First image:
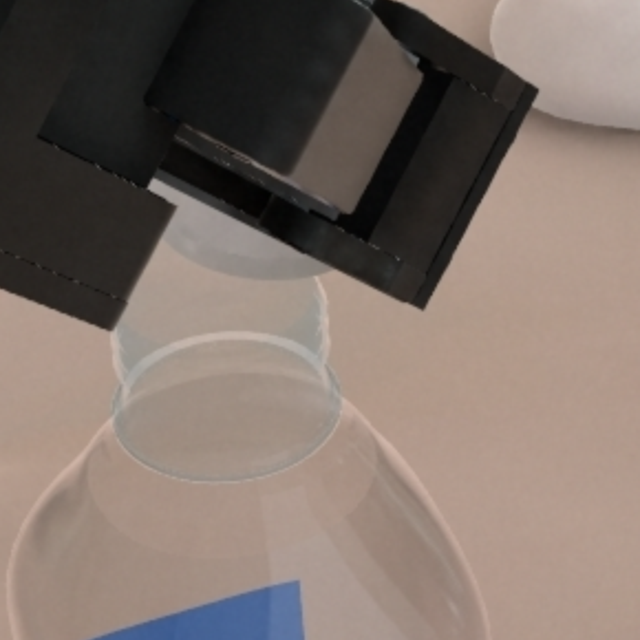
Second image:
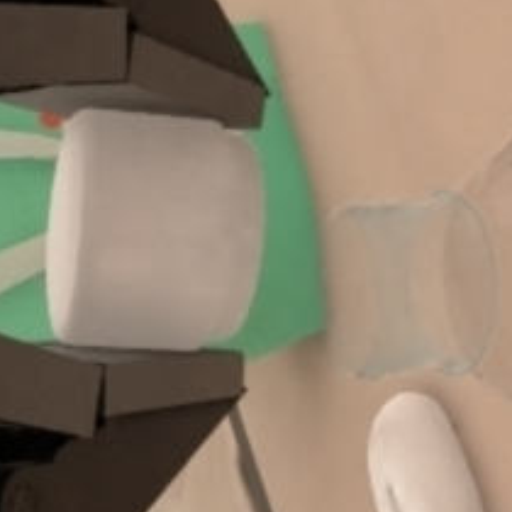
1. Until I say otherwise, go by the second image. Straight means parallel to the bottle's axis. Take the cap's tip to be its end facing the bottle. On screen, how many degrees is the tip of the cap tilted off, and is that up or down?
8°, down

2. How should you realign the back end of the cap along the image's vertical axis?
Tilt it down

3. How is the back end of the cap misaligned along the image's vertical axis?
Tilted up

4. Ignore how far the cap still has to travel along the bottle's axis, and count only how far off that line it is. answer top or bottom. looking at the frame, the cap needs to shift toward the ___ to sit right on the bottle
bottom
